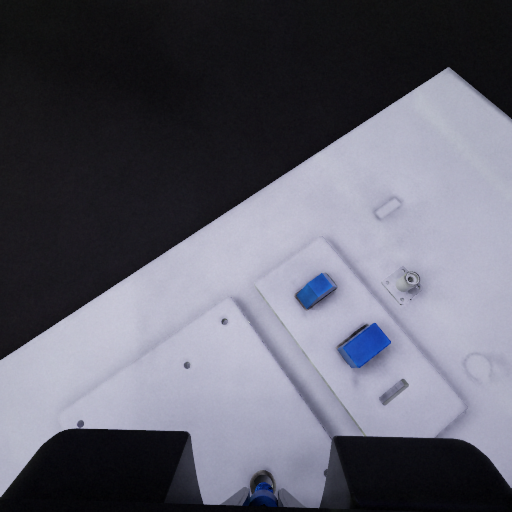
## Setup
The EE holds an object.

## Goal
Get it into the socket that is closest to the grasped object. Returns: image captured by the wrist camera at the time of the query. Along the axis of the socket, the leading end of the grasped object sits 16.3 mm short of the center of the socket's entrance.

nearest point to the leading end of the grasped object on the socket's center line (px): (261, 496)
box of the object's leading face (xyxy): [254, 481, 273, 503]
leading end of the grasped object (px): (263, 492)
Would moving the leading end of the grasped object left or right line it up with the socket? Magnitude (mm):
left, 0.9 mm
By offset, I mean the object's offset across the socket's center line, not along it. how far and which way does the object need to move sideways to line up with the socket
0.9 mm left
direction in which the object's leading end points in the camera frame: [0.04, 0.33, 0.94]
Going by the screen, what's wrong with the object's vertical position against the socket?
It's high
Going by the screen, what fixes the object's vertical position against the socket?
Bring it lower
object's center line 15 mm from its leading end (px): (263, 503)
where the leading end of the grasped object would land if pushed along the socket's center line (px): (264, 481)
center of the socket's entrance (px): (262, 485)
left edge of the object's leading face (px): (254, 492)
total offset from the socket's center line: 1.8 mm
